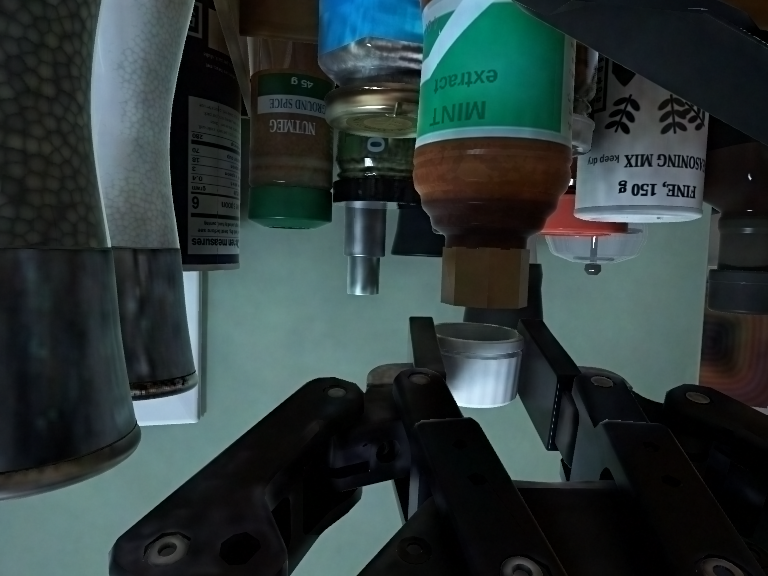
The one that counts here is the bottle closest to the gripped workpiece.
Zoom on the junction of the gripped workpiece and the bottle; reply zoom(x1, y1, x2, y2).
zoom(400, 240, 600, 440)
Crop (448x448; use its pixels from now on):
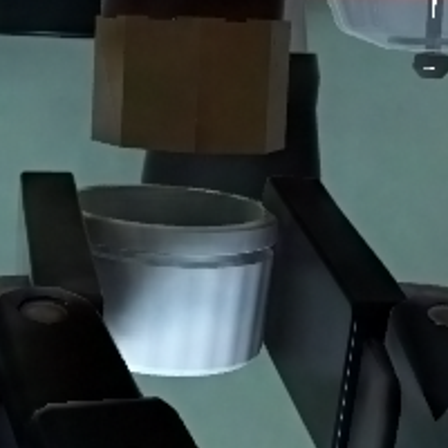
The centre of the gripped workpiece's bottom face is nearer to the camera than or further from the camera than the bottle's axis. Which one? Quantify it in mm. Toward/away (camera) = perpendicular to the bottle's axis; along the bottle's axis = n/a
Can't tell exactly from this view: somewhere between 3.0 mm nearer and 11.0 mm further. A closer look or another angle would help.
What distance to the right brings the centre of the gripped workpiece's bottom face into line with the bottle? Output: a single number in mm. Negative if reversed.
+2.5
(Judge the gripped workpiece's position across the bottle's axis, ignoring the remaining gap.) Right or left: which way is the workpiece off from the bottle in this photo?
It's off to the left.
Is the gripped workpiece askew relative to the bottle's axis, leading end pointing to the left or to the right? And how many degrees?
right, 0.8°
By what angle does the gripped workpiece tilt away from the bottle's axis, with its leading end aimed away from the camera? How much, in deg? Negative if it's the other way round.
-3.3
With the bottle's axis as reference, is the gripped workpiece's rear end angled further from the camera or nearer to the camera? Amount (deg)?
further, 3.3°
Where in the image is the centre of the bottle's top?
(186, 143)
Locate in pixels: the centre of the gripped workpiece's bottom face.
(165, 204)
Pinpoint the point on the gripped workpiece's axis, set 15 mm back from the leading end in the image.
(158, 313)
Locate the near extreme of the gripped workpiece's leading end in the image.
(163, 228)
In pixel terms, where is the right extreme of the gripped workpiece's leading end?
(280, 212)
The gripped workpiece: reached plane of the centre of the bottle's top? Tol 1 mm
no
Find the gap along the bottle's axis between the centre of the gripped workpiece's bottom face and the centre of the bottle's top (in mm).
8.7 mm
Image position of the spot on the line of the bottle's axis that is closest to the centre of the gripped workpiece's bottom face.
(183, 210)
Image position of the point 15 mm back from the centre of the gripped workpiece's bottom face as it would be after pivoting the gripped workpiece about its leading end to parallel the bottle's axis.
(160, 315)
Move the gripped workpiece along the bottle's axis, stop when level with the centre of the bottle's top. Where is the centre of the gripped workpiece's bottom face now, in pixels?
(168, 140)
